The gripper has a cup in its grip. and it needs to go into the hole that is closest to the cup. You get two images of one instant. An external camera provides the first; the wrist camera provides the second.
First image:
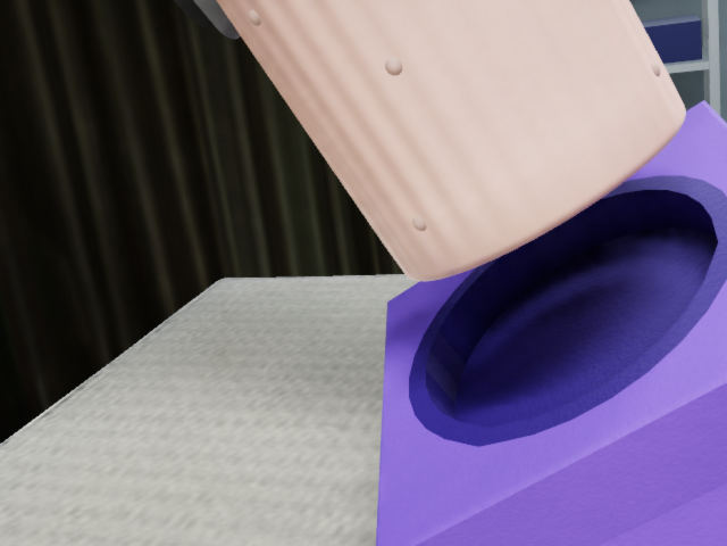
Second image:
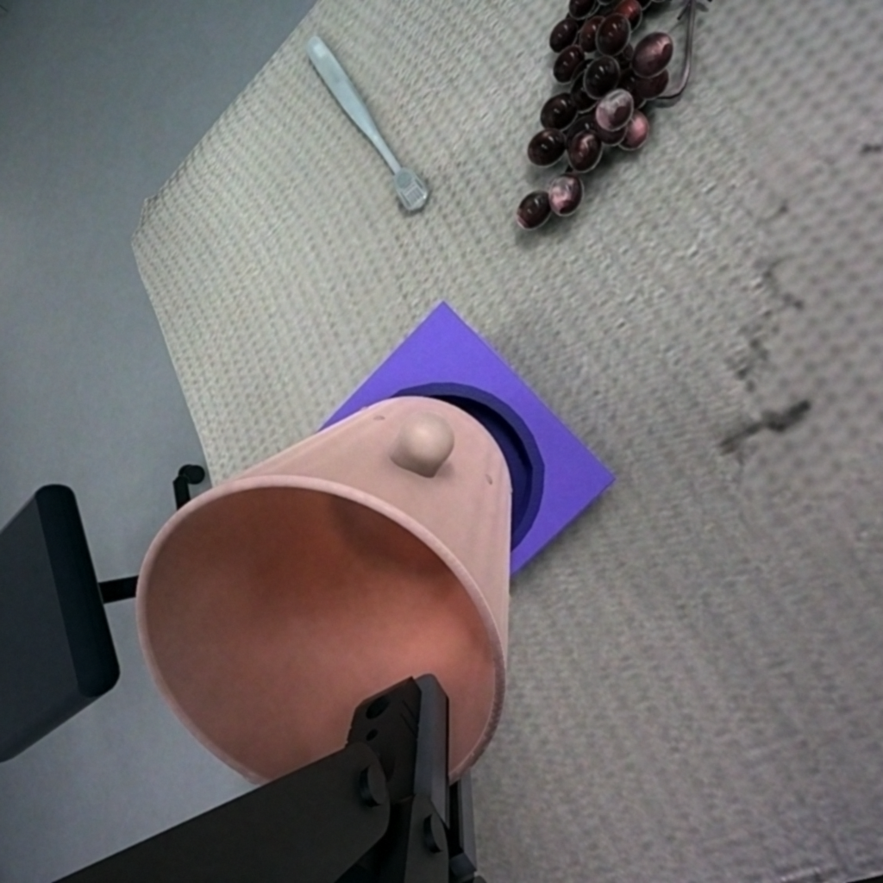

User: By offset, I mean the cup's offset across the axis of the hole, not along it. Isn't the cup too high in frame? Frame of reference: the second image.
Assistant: Yes
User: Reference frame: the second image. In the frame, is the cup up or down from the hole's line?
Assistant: It's up from the line in the frame.
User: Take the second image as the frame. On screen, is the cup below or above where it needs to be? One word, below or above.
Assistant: above
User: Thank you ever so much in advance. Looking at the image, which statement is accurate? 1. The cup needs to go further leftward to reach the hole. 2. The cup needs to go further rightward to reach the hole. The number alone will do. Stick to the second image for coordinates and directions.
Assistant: 2
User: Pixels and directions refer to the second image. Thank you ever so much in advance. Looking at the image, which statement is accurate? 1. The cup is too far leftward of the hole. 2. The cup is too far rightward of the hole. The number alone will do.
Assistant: 1
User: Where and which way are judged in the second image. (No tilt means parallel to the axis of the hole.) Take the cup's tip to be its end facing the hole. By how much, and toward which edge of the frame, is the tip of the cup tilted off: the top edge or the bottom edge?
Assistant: 7° toward the top edge
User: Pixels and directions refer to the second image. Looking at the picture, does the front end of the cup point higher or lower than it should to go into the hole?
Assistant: higher
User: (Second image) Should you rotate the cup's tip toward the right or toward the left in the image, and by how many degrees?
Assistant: Toward the left, 11°
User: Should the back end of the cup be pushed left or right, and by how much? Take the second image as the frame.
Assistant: Right, 11°
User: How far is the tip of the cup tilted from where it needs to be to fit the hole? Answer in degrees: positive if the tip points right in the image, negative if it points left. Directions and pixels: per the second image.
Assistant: +11°
